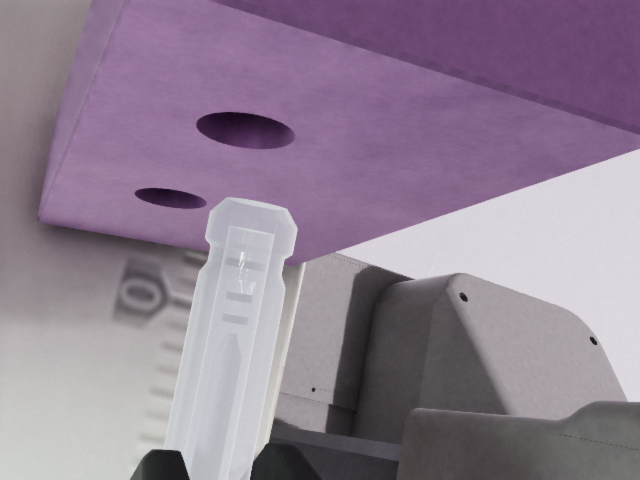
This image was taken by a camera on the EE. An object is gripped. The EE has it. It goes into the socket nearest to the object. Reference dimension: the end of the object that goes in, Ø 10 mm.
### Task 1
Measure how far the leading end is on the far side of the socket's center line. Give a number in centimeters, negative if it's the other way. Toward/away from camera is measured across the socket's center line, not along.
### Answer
-0.58
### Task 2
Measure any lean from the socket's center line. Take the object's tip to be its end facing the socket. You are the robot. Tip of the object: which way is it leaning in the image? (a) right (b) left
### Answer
a
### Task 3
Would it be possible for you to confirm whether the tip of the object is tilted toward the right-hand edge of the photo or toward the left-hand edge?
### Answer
It is tilted toward the right-hand edge.
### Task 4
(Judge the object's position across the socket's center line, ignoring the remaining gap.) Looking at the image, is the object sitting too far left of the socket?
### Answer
No
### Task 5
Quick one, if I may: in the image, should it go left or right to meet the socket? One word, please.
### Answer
left
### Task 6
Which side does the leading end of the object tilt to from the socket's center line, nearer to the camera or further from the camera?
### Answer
Nearer
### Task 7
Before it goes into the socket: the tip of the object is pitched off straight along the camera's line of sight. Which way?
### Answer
Toward the lens
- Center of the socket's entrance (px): (245, 131)
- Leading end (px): (257, 203)
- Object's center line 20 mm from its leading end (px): (222, 379)
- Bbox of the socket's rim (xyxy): [196, 112, 295, 149]
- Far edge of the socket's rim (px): (244, 148)
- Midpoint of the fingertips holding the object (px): (202, 473)
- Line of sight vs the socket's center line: 70°
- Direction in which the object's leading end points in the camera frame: [0.19, -0.98, 0.05]
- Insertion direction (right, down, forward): [0.09, -0.97, 0.22]
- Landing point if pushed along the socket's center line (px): (267, 116)
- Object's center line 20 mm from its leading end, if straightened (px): (236, 384)
